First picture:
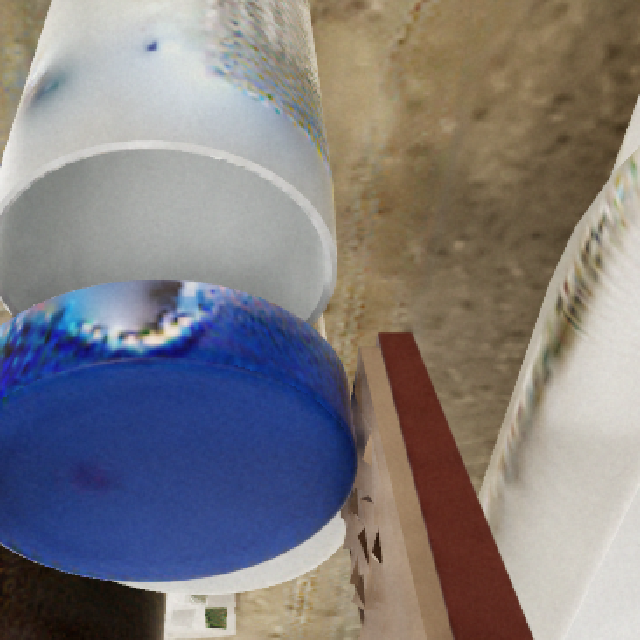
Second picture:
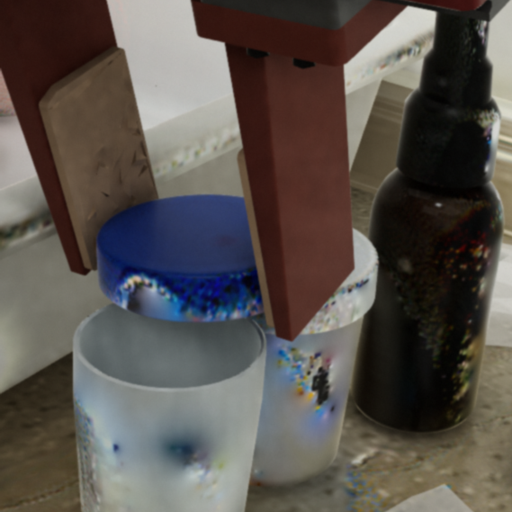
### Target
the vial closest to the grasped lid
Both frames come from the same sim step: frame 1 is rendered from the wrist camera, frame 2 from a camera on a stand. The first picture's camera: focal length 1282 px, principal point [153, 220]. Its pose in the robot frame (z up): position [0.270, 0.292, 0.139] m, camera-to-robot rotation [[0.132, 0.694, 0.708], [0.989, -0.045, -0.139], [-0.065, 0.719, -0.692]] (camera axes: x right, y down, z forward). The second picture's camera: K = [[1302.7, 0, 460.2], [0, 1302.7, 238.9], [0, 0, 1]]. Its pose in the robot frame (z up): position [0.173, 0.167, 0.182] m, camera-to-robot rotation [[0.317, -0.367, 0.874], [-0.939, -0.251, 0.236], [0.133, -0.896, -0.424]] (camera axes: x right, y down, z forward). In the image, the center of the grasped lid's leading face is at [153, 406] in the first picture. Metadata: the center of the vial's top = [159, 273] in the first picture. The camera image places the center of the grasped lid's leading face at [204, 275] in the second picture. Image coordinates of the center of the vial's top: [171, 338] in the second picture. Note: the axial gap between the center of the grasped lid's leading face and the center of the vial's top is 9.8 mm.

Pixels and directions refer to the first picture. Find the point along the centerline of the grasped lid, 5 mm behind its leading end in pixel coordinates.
[154, 447]
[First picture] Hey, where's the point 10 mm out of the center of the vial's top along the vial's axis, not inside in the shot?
[153, 349]
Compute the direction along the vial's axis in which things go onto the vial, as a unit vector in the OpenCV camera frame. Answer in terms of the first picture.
[0.06, -0.72, 0.69]
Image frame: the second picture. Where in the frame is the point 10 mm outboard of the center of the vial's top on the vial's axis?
[173, 292]
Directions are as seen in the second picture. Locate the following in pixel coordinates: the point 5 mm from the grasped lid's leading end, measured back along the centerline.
[204, 252]
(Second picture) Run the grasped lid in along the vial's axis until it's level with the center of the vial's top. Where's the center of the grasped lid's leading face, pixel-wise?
[202, 319]
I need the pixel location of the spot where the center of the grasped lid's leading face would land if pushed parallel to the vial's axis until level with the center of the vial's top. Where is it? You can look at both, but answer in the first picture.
[159, 332]
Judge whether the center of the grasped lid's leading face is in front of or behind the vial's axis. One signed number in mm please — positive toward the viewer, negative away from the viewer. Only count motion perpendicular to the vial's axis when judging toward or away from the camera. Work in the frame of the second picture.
-7.9
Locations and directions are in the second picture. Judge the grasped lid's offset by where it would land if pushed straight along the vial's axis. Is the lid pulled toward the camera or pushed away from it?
pushed
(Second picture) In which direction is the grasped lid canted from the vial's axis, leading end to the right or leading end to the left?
Right
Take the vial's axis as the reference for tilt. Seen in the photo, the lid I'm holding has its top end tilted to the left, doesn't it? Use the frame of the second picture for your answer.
Yes
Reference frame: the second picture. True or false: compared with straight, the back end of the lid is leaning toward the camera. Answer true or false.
false
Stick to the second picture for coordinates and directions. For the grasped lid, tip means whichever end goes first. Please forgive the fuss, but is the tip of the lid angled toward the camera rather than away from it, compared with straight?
Yes
